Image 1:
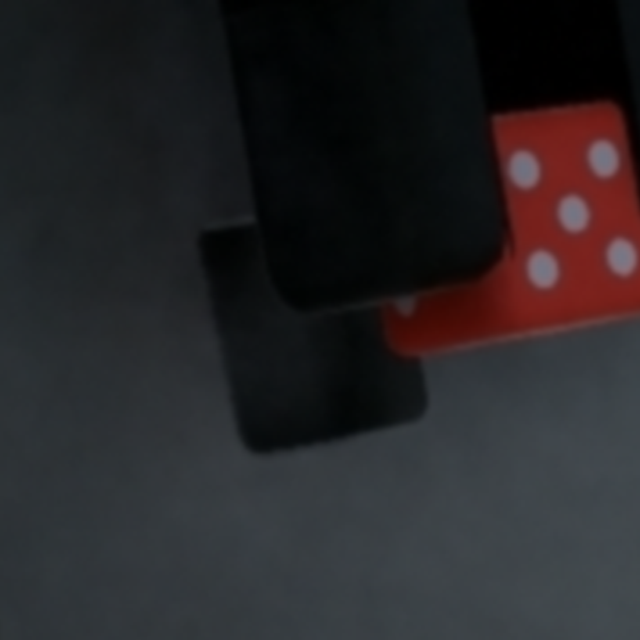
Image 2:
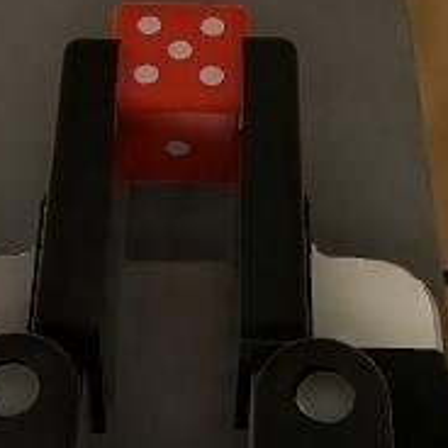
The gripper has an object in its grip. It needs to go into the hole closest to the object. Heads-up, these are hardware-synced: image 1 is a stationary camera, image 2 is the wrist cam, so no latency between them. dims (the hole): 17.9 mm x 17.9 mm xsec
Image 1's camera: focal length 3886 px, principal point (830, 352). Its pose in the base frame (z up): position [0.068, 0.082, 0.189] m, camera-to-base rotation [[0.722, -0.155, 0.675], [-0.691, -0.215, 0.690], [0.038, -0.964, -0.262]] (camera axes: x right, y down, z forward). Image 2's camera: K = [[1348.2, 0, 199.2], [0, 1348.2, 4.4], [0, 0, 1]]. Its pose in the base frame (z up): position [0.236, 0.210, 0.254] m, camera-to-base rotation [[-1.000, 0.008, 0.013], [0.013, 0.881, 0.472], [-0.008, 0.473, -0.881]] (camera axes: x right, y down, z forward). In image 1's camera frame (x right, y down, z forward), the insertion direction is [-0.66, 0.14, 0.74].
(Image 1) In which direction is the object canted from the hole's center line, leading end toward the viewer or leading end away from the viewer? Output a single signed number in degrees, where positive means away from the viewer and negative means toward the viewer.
2

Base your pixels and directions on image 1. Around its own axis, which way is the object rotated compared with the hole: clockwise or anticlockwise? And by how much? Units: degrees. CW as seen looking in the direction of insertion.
1 degree clockwise

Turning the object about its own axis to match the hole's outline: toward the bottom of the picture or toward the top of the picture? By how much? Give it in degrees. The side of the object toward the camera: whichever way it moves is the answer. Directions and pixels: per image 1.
1 degree down

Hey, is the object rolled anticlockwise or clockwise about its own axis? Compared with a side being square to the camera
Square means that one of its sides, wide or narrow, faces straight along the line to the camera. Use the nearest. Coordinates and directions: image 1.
Clockwise

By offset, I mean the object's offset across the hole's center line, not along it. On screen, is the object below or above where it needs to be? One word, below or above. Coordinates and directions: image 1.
above
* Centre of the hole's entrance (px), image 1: (315, 323)
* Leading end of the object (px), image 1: (449, 244)
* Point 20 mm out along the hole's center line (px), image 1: (471, 284)
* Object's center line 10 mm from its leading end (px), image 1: (529, 224)
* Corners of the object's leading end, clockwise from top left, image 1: (343, 152), (513, 130), (550, 332), (382, 361)
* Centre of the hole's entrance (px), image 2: (181, 199)
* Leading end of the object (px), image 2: (179, 134)
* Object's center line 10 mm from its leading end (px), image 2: (179, 80)
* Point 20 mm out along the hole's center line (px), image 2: (177, 105)
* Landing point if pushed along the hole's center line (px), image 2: (183, 220)
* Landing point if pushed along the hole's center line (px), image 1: (304, 282)
